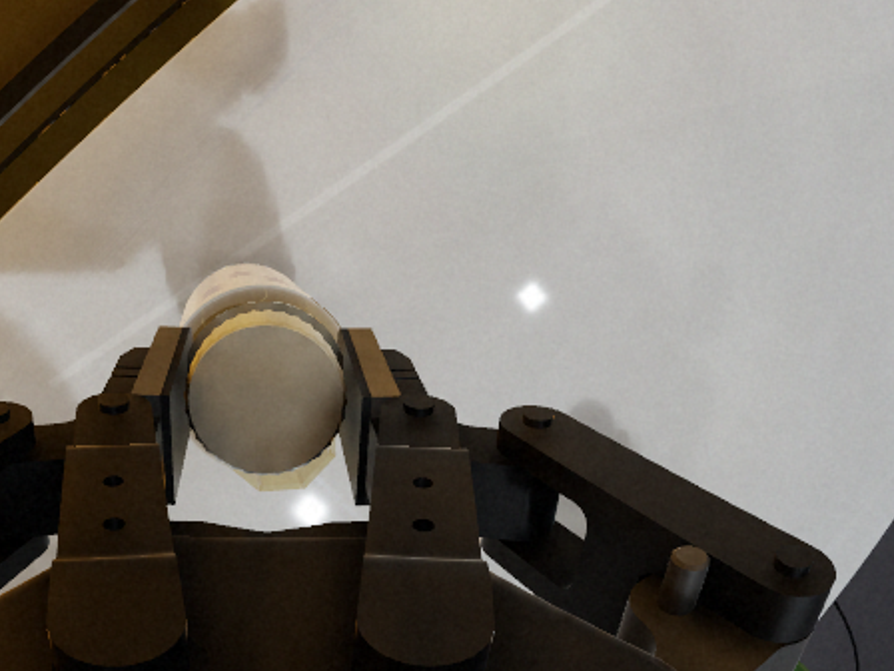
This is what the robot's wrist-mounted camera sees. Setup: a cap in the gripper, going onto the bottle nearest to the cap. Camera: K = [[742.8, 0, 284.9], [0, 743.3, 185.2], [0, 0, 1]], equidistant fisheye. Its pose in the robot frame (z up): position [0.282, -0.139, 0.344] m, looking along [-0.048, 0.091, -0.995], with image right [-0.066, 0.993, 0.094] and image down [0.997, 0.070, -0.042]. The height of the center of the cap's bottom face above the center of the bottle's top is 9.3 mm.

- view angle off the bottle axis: 17.8°
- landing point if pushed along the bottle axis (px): (262, 371)
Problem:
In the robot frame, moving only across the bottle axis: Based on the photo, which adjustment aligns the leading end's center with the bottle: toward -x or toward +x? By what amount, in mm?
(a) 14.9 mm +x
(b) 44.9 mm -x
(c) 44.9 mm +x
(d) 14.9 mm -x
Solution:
a
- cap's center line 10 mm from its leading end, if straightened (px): (268, 392)
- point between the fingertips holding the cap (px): (264, 381)
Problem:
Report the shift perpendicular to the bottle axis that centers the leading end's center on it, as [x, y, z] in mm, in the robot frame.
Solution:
[14.9, 4.7, 0.0]
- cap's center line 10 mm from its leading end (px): (265, 393)
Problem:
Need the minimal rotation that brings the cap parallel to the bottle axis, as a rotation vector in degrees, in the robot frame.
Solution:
[-3, -1, 0]
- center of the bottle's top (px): (279, 438)
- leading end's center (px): (265, 381)
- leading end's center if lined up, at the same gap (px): (283, 451)
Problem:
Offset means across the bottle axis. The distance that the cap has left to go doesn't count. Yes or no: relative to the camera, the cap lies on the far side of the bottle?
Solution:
No
